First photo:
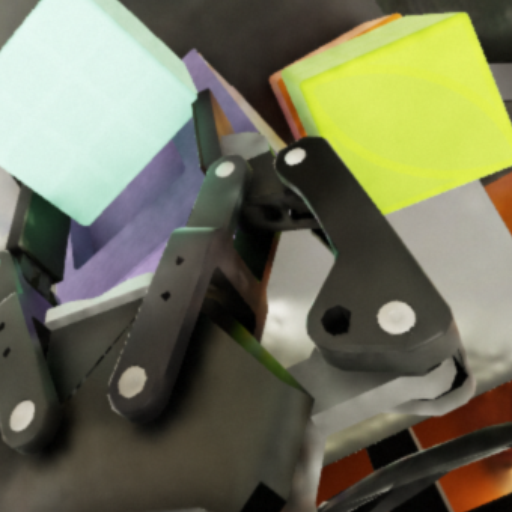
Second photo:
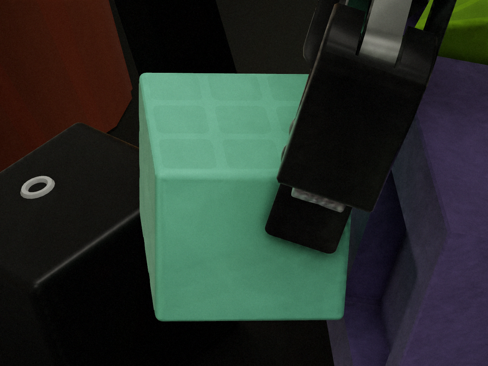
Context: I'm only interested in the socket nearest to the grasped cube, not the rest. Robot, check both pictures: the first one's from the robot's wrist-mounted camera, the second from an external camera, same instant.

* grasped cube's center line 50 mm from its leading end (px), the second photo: (173, 203)
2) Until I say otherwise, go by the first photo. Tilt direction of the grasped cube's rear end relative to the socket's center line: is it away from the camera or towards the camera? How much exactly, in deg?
away, 13 degrees
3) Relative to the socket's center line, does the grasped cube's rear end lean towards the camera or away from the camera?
away
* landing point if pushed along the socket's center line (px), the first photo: (168, 162)
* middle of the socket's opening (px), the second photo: (376, 288)
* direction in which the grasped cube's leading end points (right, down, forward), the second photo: [0.99, -0.05, 0.12]
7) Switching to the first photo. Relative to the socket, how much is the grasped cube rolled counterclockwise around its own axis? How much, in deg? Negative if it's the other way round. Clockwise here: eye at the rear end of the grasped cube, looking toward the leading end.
0
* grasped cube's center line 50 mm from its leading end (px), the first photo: (33, 53)
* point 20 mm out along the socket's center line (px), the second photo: (313, 278)
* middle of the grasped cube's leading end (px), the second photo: (333, 194)
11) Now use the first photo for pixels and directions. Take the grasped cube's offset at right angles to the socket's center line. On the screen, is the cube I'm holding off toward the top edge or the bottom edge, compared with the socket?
top
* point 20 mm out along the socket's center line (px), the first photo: (83, 156)
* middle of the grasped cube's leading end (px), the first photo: (141, 140)
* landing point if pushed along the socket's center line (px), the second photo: (379, 202)
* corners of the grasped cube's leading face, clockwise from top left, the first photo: (186, 65), (206, 104), (87, 230), (94, 167)
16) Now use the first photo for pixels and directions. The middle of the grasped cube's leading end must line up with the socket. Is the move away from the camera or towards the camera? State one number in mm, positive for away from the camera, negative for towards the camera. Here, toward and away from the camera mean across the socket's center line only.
22.2
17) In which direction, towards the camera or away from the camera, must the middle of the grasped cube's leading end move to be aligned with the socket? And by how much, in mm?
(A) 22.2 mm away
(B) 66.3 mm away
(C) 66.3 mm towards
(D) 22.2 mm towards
A
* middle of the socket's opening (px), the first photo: (118, 182)
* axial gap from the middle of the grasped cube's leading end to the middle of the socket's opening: 15.2 mm
